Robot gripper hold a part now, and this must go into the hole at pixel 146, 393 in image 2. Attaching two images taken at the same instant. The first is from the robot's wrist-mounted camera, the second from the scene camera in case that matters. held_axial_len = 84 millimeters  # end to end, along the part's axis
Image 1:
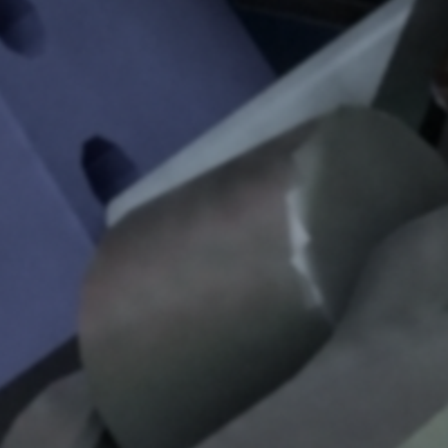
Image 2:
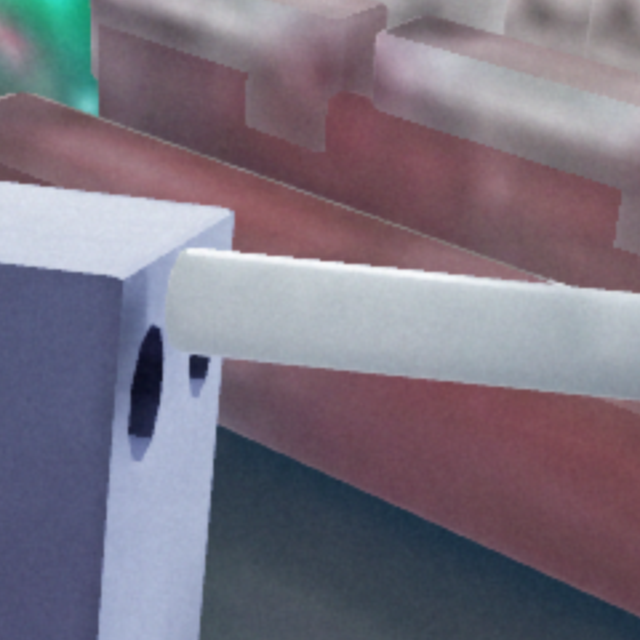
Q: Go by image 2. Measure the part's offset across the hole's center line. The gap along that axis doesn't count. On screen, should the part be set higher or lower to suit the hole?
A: lower
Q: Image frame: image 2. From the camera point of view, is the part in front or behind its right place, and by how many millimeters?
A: In front, 6.1 mm
